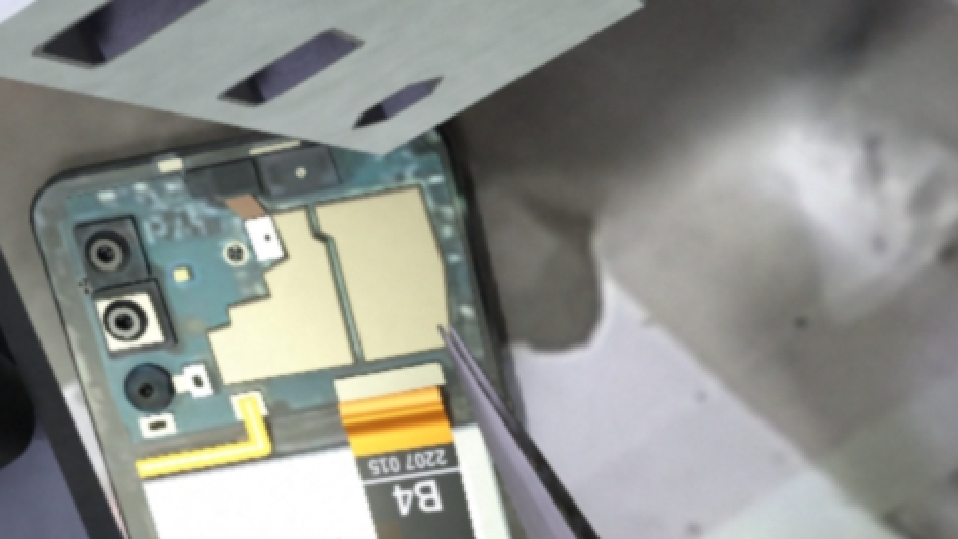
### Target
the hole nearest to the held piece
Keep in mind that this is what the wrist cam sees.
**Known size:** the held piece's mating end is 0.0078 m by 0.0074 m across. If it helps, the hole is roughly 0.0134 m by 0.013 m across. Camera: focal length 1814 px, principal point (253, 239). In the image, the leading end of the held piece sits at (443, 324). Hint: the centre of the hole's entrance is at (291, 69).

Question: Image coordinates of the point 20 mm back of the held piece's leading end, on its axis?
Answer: (533, 488)
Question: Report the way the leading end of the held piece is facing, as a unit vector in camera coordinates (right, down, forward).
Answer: [-0.46, -0.86, 0.21]
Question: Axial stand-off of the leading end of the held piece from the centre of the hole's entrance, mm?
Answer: 31.4 mm
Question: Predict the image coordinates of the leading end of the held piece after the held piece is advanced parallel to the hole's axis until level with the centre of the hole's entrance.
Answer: (314, 75)
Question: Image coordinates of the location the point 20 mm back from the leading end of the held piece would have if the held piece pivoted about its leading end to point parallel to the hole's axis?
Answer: (529, 490)
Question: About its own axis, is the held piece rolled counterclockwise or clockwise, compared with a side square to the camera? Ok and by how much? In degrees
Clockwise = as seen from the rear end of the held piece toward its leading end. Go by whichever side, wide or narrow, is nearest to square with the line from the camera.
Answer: Counterclockwise, 18°
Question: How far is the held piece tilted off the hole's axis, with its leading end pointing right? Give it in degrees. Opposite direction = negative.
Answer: -1
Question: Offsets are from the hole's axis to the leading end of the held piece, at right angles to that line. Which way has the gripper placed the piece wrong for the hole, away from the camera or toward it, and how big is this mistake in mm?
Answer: Away from the camera, 6.9 mm.
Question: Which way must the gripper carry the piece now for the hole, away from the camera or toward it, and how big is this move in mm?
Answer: Toward the camera, 6.9 mm.
